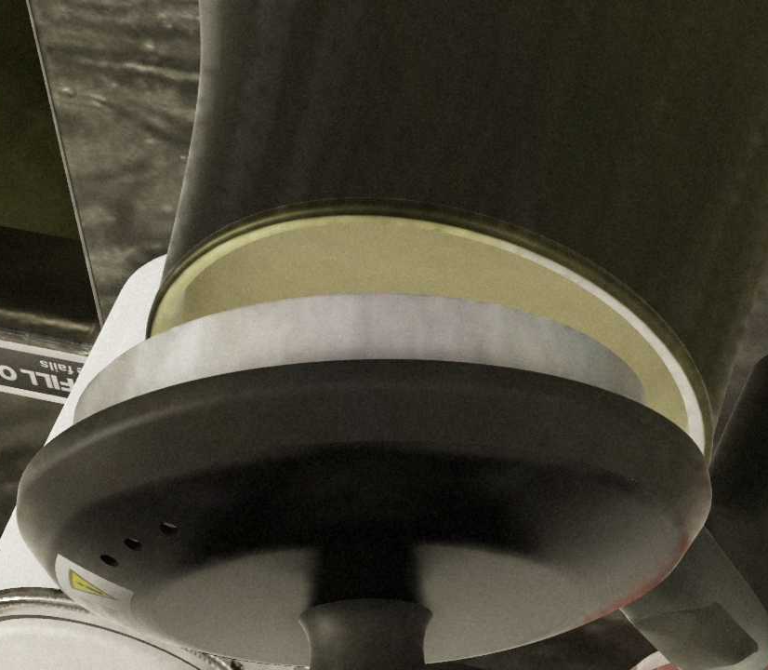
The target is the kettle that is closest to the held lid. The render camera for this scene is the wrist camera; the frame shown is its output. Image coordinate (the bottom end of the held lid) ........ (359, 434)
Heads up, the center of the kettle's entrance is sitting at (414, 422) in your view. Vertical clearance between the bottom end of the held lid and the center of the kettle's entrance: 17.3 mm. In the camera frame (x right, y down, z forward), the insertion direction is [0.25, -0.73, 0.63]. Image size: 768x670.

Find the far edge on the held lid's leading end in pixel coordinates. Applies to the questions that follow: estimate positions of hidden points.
(324, 530)

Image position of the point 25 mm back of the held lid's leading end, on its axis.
(366, 636)

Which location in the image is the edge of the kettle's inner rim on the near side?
(469, 240)

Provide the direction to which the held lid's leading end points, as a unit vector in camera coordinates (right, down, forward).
[-0.02, -0.88, 0.48]

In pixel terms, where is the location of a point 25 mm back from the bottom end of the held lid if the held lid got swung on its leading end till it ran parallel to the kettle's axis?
(306, 612)

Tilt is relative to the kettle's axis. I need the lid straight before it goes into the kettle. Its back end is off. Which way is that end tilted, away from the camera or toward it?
Away from the camera.

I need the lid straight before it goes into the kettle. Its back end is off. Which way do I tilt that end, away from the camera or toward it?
Toward the camera.

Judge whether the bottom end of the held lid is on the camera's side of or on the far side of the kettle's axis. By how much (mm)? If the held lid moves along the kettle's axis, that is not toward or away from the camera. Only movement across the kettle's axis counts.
Camera's side, 18 mm

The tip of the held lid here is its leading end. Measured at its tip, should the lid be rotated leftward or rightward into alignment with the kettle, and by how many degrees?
Rightward, 17°

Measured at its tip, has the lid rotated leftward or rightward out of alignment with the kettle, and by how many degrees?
Leftward, 17°
